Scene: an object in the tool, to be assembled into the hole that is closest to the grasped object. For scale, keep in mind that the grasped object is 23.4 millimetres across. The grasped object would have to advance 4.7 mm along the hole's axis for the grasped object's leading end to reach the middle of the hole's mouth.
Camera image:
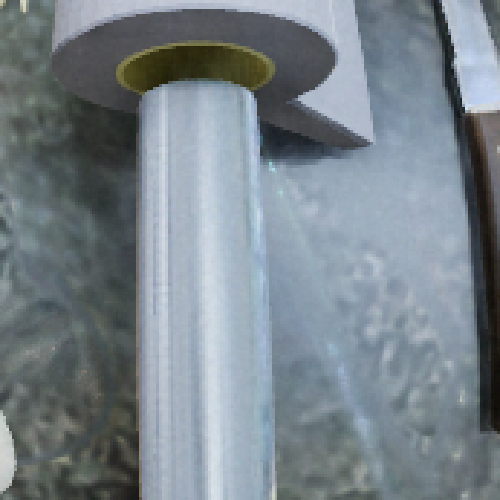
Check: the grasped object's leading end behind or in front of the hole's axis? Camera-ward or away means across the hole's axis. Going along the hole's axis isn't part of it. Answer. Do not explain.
behind
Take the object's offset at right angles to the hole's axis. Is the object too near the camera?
No
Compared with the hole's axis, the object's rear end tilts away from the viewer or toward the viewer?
toward
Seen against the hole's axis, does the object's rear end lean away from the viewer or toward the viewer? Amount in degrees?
toward, 5°
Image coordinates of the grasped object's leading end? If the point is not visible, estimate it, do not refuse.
(197, 103)
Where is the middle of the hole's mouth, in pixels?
(195, 75)
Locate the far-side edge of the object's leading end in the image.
(198, 124)
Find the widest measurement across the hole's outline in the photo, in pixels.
145 px
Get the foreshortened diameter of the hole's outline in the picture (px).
54 px
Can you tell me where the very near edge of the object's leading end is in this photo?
(196, 78)
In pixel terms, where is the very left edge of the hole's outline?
(122, 77)
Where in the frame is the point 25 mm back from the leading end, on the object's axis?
(200, 228)
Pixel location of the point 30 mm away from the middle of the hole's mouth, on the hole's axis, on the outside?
(200, 230)
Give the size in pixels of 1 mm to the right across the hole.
5.1
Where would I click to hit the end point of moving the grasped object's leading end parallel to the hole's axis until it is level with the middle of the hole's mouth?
(196, 81)
